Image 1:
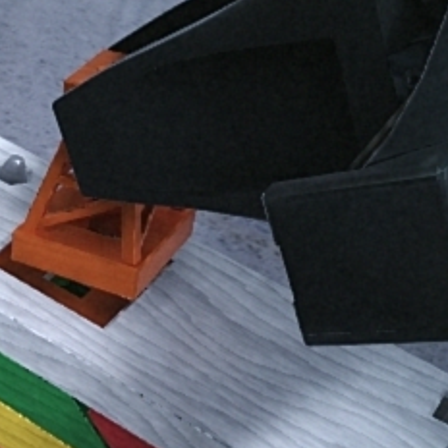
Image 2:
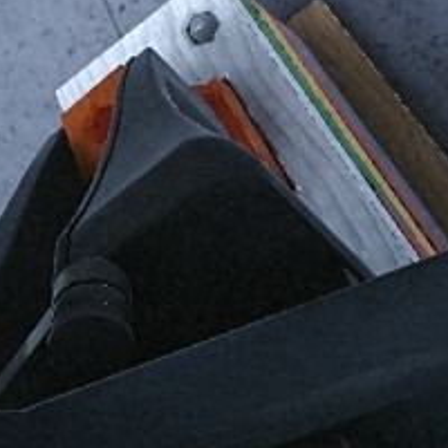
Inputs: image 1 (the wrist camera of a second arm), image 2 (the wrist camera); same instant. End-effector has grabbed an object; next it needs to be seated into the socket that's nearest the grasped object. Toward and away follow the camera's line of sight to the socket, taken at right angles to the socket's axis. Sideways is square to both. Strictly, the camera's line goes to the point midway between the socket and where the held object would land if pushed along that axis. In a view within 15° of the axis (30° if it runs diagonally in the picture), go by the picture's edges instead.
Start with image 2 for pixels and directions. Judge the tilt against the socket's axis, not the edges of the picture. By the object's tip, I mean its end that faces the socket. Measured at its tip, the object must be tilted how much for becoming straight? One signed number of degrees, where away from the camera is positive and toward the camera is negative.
+9°
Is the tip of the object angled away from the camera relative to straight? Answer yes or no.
no
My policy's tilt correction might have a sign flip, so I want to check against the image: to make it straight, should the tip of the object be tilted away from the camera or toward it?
The tip should be tilted away from the camera.
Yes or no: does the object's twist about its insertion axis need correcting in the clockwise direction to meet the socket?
Yes
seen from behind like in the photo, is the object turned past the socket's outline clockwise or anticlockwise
anticlockwise
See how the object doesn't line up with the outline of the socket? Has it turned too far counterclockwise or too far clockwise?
counterclockwise
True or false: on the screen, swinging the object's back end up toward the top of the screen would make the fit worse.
True
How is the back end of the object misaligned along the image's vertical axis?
Tilted up
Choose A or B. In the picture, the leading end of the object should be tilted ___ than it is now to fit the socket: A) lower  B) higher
B
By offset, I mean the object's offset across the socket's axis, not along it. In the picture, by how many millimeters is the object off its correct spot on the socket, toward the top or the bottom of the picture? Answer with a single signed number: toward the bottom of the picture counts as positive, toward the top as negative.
+1.8 mm
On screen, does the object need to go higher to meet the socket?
Yes
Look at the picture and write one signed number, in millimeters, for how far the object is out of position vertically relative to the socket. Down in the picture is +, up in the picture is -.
+1.8 mm
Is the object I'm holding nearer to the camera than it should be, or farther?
It's nearer than it should be.
